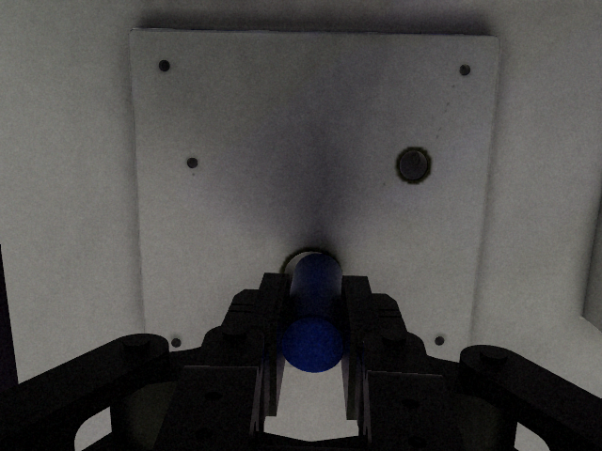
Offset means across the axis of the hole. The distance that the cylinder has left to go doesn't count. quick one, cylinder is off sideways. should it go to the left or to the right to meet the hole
to the left

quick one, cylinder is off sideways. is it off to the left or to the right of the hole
to the right

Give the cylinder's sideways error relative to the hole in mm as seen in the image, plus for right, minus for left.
+2 mm

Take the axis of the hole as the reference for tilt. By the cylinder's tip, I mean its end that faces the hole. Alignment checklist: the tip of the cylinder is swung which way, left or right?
right

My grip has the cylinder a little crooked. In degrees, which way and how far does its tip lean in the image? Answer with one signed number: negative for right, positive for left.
-5°

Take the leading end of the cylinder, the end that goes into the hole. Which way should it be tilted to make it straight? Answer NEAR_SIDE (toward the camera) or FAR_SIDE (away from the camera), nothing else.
NEAR_SIDE

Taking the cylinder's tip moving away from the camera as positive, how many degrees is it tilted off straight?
2°

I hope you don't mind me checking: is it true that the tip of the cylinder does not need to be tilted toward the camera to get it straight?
No

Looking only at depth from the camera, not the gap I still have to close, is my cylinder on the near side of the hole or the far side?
It's on the near side.

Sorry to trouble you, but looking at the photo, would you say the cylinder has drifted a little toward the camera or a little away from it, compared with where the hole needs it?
toward

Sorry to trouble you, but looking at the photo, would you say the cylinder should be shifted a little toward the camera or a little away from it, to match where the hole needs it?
away
